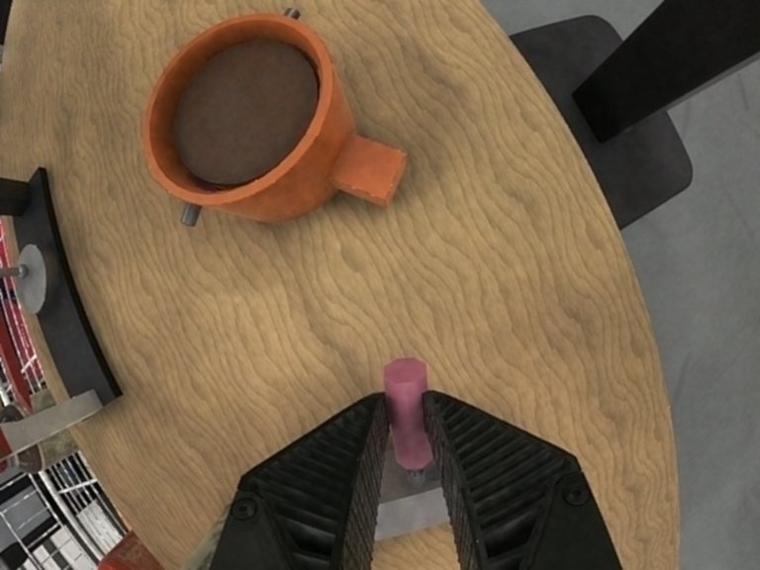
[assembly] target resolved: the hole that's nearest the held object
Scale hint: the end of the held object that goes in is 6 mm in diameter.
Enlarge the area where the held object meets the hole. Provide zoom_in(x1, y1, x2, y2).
zoom_in(360, 410, 480, 530)
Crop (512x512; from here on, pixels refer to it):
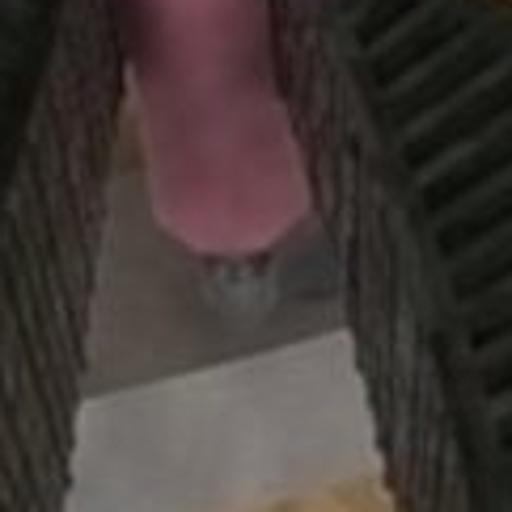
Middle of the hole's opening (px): (310, 265)
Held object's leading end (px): (243, 317)
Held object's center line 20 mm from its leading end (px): (229, 181)
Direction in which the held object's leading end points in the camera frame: [0.13, 0.91, 0.38]
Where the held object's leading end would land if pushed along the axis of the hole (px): (244, 323)
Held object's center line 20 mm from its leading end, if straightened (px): (233, 198)
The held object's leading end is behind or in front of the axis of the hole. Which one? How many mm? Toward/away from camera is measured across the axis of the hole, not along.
5.9 mm in front
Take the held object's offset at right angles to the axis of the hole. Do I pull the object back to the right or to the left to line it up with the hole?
right
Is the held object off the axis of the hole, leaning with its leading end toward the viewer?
Yes
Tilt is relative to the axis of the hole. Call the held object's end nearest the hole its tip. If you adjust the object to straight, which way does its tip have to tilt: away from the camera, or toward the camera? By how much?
Away from the camera, 5 degrees
